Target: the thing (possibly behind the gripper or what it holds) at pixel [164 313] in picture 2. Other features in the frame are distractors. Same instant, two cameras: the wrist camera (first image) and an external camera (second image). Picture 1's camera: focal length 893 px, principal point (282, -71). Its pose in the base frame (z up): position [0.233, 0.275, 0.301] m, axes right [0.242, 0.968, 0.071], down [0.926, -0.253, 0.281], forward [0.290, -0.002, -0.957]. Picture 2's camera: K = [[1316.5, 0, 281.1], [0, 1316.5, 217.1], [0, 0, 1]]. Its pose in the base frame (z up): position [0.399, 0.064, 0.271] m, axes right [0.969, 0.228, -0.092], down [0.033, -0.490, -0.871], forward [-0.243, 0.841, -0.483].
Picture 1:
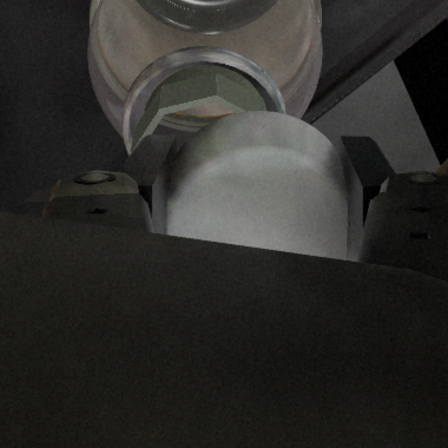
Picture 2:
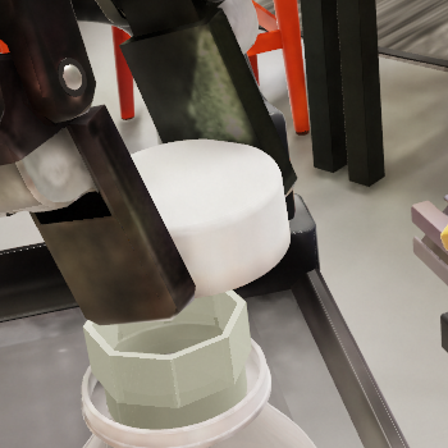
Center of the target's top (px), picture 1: (205, 162)
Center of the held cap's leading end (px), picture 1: (257, 192)
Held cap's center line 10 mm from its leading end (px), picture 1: (258, 224)
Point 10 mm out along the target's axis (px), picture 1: (204, 191)
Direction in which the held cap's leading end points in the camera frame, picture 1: [-0.05, -0.28, 0.96]
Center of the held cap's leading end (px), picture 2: (195, 247)
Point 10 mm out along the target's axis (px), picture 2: (156, 266)
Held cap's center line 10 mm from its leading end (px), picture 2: (187, 199)
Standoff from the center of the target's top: 8.6 mm
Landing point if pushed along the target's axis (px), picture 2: (200, 287)
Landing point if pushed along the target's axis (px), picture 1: (255, 168)

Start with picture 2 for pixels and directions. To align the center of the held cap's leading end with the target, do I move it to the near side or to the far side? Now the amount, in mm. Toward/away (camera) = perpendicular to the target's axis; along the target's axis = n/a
Near side, 7.0 mm

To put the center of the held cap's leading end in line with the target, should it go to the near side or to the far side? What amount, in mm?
Near side, 7.0 mm
